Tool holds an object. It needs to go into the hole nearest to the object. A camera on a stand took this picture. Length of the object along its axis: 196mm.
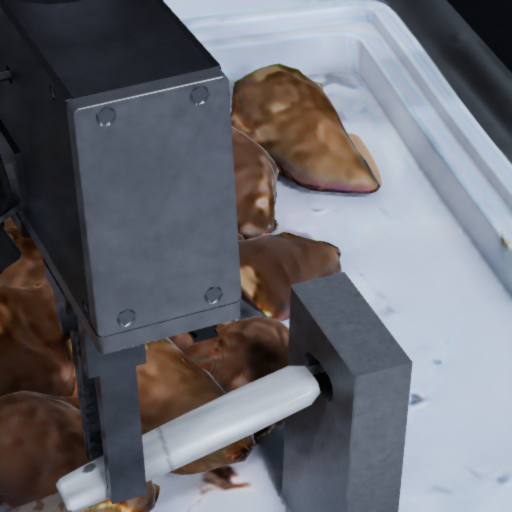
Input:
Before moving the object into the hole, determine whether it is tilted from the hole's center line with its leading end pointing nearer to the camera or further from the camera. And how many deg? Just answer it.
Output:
11 degrees nearer
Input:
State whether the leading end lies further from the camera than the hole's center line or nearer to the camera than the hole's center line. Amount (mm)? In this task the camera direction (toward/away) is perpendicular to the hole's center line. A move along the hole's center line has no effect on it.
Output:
0 mm
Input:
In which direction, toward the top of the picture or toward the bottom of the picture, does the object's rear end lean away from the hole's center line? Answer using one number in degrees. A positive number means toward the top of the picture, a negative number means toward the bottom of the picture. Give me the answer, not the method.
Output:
-11
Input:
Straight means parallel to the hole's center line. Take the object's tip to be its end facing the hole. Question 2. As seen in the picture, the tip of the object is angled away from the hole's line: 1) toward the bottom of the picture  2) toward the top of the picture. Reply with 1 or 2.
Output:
2
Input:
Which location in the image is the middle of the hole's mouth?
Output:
(318, 377)
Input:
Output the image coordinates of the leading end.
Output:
(314, 377)
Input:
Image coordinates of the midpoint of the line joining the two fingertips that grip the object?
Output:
(115, 471)
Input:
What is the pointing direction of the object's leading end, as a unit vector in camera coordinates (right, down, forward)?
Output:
[0.90, -0.41, 0.14]
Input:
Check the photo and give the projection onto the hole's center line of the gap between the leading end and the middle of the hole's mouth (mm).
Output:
2
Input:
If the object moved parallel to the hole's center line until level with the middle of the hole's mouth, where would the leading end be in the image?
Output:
(318, 376)
